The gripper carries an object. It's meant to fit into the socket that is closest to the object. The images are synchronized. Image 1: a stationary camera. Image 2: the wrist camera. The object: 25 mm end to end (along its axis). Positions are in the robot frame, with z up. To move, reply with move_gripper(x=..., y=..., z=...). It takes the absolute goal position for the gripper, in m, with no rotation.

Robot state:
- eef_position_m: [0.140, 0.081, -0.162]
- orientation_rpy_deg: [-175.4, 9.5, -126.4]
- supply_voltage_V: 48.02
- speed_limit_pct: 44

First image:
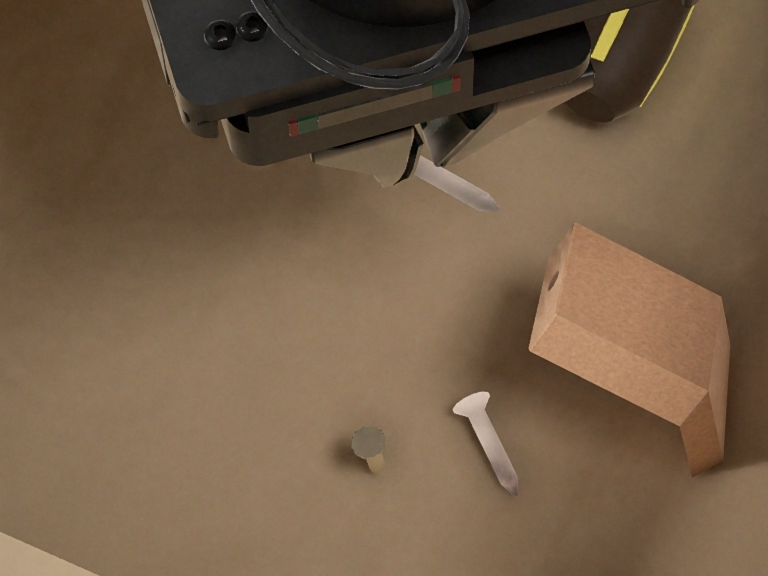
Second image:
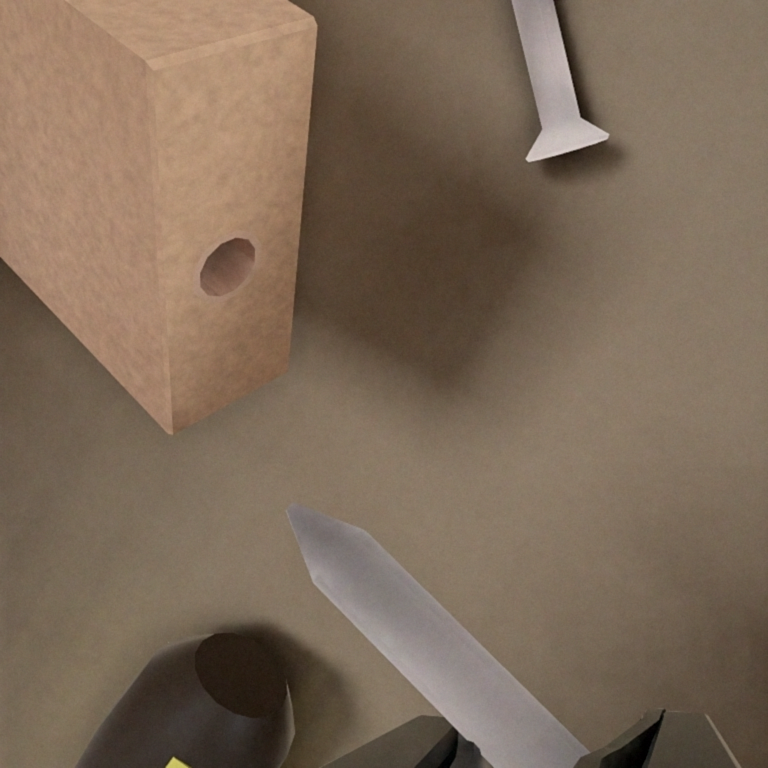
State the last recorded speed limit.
44%

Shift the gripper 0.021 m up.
move_gripper(x=0.140, y=0.081, z=-0.141)
